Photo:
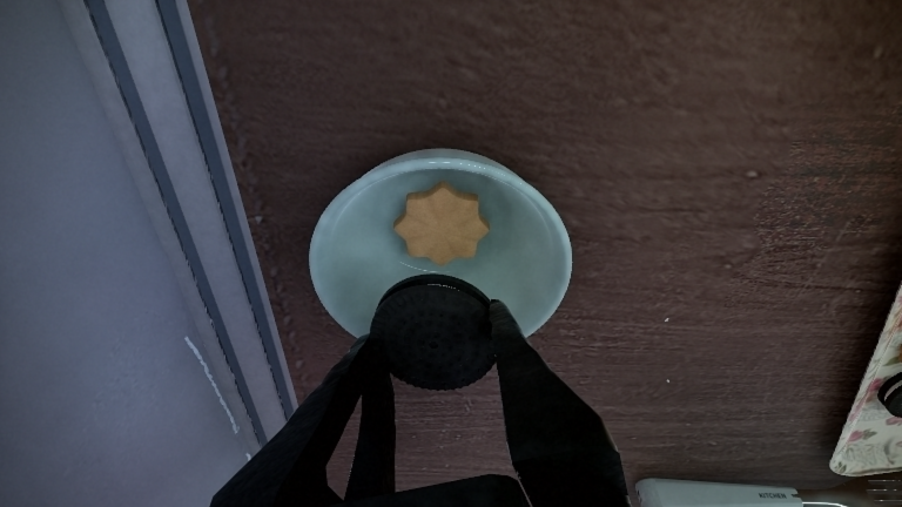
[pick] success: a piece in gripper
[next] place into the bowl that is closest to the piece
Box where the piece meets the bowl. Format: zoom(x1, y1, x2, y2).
zoom(170, 37, 640, 507)
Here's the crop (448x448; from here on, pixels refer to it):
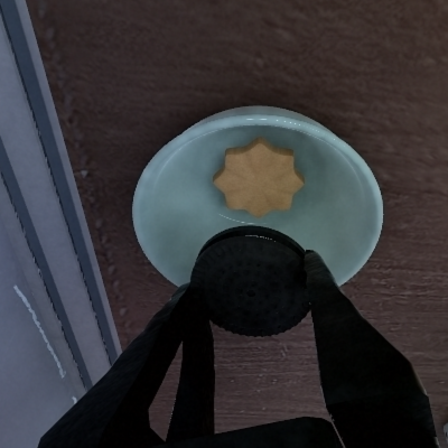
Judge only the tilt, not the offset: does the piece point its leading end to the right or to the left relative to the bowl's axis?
Right
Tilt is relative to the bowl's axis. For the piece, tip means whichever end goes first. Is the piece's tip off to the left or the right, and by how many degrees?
The right, 6°
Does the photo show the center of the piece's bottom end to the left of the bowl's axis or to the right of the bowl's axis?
Left
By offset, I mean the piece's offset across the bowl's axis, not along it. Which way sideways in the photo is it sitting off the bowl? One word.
left
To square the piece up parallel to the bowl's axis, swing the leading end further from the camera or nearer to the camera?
Nearer
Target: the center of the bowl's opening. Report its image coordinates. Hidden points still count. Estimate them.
(258, 230)
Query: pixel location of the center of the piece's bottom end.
(254, 274)
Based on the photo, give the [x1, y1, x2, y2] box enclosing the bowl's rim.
[139, 125, 375, 306]
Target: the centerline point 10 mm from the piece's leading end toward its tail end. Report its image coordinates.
(251, 291)
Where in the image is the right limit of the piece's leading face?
(314, 279)
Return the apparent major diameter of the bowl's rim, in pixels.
237 px
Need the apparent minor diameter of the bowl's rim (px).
181 px
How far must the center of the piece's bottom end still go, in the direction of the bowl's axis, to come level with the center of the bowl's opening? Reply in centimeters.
2.5 cm
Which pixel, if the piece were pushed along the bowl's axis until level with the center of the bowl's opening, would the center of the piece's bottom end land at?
(255, 231)
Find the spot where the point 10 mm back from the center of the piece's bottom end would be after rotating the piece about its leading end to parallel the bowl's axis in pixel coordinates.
(254, 294)
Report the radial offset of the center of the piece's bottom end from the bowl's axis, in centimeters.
0.1 cm
